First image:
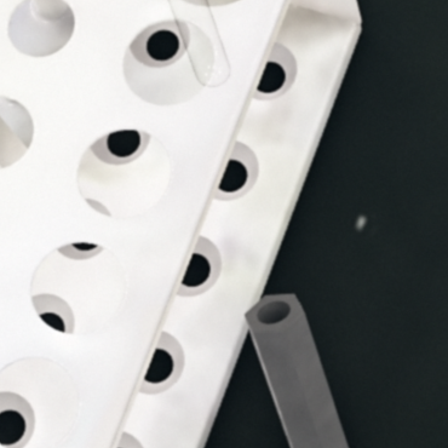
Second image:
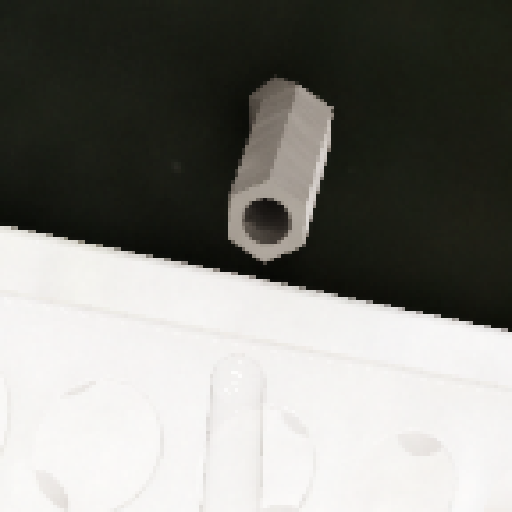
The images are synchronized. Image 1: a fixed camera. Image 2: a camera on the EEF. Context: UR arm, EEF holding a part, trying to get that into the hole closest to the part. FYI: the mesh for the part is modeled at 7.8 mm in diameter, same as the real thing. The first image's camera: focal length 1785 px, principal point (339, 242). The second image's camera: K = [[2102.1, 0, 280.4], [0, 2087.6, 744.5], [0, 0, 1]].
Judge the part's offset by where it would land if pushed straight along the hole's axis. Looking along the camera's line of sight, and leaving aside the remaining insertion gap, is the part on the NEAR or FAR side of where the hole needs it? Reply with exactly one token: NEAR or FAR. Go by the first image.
NEAR

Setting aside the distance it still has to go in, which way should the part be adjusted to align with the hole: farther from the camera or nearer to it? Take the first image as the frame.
Farther

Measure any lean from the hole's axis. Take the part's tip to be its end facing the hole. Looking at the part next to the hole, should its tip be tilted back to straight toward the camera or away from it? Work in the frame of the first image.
Its tip should be tilted back toward the camera.

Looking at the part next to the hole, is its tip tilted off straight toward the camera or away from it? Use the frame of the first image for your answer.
Its tip is tilted off away from the camera.

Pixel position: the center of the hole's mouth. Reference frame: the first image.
(273, 312)

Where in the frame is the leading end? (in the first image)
(216, 81)

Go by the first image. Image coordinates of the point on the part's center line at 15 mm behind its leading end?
(197, 27)

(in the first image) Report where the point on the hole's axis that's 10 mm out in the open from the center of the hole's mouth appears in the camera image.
(263, 281)

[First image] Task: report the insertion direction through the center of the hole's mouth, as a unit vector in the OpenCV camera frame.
[0.23, 0.77, 0.59]

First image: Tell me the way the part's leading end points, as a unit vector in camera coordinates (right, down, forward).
[0.23, 0.70, 0.67]

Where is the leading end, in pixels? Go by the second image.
(238, 371)

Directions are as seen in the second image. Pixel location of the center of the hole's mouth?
(266, 221)

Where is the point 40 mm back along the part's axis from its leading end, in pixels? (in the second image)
(230, 506)

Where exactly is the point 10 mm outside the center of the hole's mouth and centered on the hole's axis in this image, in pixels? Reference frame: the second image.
(259, 244)

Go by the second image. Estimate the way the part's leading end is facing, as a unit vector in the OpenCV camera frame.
[0.01, -0.58, 0.81]

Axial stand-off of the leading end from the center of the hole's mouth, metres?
0.071 m

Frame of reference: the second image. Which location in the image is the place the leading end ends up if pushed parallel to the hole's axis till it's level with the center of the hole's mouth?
(290, 188)

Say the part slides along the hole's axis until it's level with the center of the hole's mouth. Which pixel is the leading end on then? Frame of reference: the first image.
(295, 321)
